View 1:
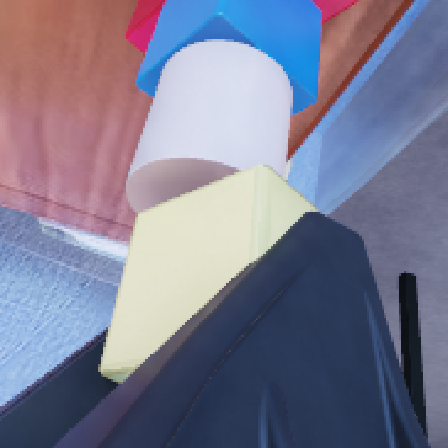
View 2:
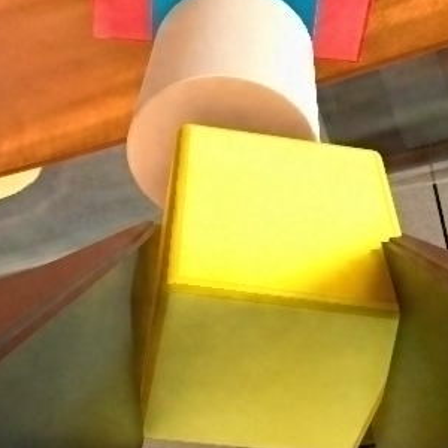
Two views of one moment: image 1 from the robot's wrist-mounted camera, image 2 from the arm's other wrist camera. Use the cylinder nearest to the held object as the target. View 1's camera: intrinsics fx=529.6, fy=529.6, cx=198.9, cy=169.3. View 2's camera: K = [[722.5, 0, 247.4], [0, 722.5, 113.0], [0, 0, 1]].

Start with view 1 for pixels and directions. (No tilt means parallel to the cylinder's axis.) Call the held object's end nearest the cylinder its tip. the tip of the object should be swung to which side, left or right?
right
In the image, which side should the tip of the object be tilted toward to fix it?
Right
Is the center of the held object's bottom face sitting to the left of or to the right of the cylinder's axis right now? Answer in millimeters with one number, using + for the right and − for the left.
9.4
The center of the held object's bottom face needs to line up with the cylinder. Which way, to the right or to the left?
left
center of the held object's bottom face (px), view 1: (250, 231)
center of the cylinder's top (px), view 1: (201, 207)
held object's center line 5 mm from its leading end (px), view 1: (248, 256)
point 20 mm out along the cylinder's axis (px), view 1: (179, 310)
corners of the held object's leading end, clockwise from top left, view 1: (133, 212), (264, 156), (368, 250), (240, 283)
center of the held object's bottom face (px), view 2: (261, 213)
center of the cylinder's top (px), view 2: (223, 159)
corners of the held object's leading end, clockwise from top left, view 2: (177, 118), (384, 147), (330, 292), (154, 271)
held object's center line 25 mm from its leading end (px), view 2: (264, 360)
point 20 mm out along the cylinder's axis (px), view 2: (213, 258)
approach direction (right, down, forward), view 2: [0.03, -0.56, 0.82]
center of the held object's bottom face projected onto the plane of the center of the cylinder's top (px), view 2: (261, 198)
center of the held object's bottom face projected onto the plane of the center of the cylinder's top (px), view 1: (252, 215)
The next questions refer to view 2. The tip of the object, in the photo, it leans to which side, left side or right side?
left
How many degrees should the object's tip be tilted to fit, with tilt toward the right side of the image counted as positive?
2°
